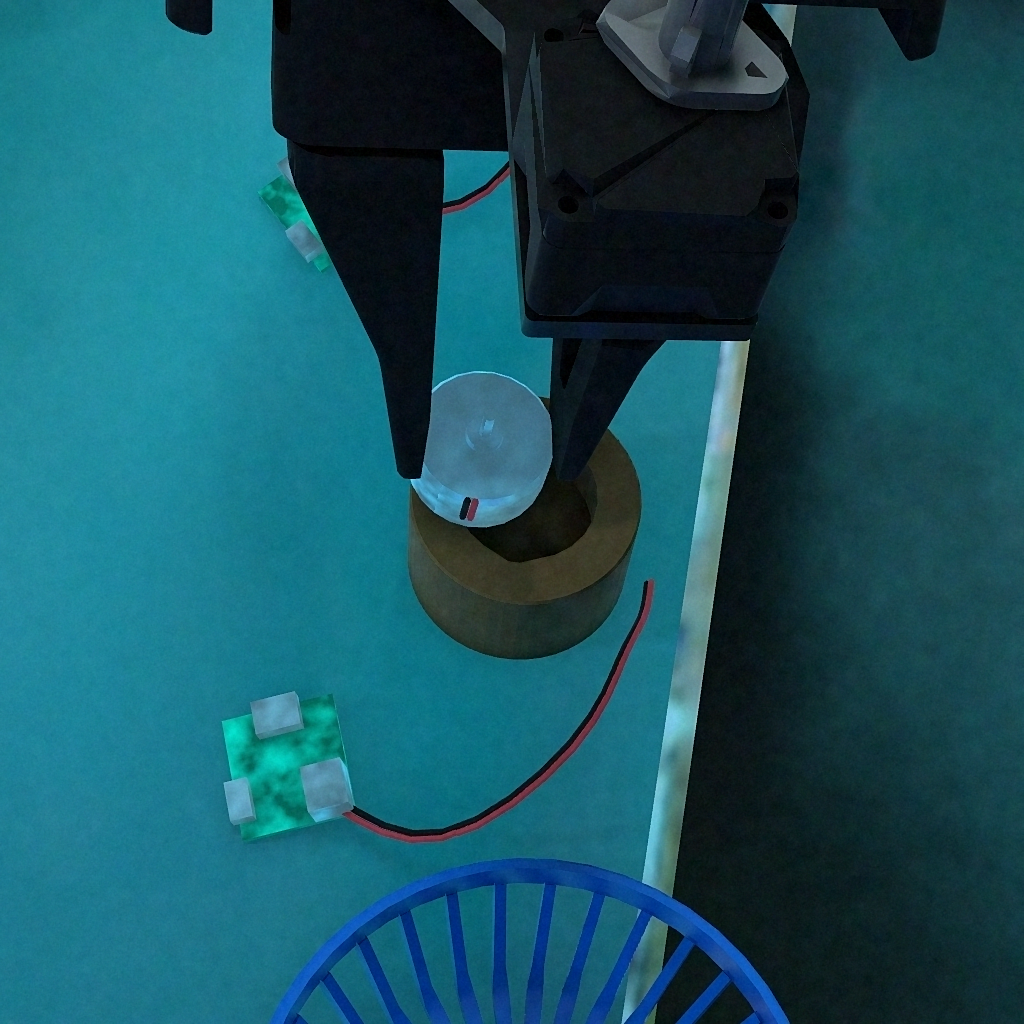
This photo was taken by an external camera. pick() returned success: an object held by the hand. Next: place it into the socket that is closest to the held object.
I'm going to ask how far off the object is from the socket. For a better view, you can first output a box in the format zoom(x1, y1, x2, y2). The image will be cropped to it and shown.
zoom(280, 180, 670, 570)
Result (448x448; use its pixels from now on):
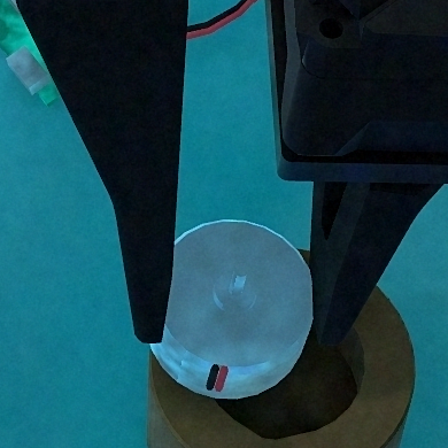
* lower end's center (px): [226, 322]
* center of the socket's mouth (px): [282, 363]
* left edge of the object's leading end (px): [146, 311]
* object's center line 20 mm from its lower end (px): [240, 272]
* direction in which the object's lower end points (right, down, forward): [-0.12, 0.33, 0.94]
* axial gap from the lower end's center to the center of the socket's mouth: 6.2 mm
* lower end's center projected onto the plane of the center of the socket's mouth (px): [224, 341]
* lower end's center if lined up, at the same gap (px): [285, 344]
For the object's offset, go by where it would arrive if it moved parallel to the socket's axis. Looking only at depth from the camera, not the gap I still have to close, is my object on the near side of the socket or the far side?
It's on the far side.
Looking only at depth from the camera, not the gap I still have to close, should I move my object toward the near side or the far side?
Toward the near side.
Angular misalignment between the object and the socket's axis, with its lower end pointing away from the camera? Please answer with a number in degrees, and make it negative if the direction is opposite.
5.3
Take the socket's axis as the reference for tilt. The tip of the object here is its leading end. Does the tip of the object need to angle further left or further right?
Further right
